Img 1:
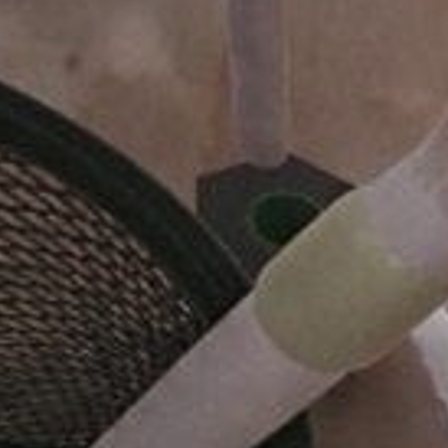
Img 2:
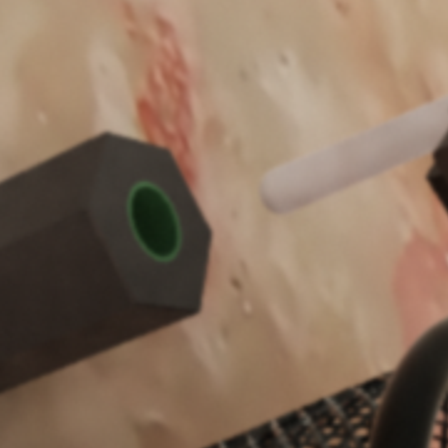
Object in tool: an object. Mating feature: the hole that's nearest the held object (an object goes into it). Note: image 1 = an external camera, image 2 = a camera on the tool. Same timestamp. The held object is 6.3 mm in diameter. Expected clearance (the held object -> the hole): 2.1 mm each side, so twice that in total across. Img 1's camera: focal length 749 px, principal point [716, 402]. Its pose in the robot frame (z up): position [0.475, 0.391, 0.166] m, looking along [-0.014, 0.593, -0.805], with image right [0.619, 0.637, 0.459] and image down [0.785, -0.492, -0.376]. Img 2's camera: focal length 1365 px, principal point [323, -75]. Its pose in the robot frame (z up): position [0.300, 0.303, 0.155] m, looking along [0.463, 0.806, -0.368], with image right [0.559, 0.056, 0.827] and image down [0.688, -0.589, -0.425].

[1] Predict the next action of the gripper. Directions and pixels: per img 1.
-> Shift the object 3.1 mm right and 2.7 mm to the far side. Then slide it straight in.
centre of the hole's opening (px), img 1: [289, 221]
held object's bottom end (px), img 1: [264, 158]
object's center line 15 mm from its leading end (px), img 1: [259, 82]
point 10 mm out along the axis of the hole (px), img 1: [289, 184]
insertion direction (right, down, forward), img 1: [-0.46, 0.38, 0.81]
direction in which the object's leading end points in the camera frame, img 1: [-0.45, 0.37, 0.81]
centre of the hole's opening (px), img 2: [154, 221]
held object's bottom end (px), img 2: [263, 198]
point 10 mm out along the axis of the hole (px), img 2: [210, 196]
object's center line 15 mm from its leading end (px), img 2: [355, 159]
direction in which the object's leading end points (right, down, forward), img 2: [-0.83, 0.42, 0.38]
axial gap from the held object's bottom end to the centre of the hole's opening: 19.1 mm
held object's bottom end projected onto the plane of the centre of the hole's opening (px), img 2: [153, 246]
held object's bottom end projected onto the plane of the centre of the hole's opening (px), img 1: [267, 233]

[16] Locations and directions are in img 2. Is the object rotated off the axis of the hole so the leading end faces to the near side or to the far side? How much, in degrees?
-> 0 degrees
